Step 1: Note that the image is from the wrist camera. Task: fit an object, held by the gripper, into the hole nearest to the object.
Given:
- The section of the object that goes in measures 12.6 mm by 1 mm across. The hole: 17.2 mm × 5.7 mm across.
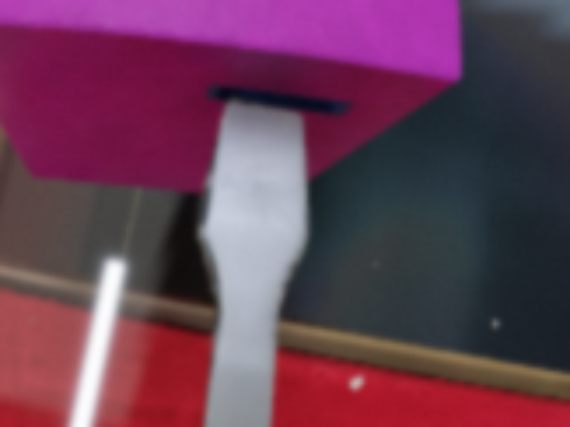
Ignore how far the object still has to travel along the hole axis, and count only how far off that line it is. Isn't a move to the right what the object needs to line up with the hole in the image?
Yes

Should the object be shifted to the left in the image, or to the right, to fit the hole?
It should be shifted to the right.

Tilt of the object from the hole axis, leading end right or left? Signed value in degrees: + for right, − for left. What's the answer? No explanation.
0

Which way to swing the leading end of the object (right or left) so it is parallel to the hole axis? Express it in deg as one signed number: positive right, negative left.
0

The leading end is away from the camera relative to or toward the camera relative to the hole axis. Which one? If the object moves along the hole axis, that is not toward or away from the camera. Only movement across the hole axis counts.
toward

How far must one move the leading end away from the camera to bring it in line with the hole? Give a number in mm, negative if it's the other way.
+7
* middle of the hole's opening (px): (279, 100)
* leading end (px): (264, 101)
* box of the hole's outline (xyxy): [214, 86, 345, 113]
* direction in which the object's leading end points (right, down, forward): [0.09, -0.99, 0.11]
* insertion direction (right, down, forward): [0.09, -0.99, 0.10]
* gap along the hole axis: 2 mm
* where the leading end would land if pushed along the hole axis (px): (265, 84)
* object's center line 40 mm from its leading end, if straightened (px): (239, 419)
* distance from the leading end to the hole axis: 7 mm
